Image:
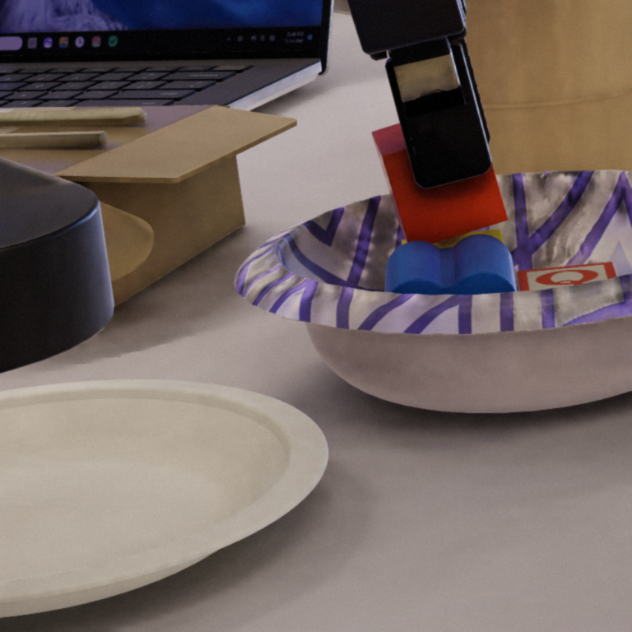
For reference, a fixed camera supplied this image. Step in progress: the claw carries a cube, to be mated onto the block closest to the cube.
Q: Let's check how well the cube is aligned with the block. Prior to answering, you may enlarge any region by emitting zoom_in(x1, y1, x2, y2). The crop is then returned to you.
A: zoom_in(340, 130, 560, 350)
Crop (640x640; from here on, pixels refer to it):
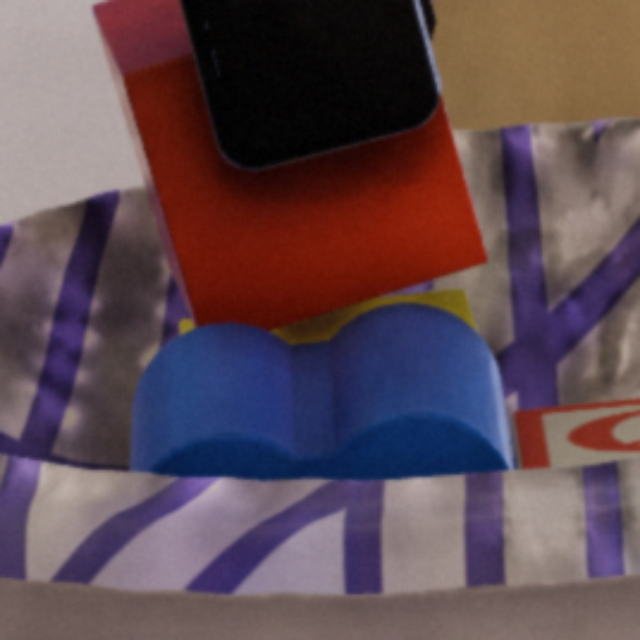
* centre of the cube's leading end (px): [327, 266]
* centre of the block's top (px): [329, 338]
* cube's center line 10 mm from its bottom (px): [299, 173]
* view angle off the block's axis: 75°
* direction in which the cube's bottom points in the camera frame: [0.29, 0.90, 0.32]
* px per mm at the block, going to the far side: 2.7
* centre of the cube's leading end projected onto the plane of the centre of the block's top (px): [333, 327]

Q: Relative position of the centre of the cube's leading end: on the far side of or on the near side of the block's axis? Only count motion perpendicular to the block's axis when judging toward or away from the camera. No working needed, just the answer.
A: far side

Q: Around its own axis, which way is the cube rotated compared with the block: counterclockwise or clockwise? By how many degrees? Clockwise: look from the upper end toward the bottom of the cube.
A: counterclockwise, 4°

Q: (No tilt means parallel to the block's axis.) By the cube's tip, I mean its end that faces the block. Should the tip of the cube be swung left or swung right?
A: It should be swung left.

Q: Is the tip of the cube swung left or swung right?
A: It's swung right.

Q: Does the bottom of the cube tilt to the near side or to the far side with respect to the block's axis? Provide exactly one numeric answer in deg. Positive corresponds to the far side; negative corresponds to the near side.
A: +3

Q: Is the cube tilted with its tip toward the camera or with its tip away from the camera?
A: It's tilted 3° with its tip away from the camera.

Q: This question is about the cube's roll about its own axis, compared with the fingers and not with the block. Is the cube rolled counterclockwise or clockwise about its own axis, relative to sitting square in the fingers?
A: counterclockwise

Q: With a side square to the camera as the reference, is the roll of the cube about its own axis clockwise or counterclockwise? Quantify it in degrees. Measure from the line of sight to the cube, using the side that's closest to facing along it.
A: counterclockwise, 3°
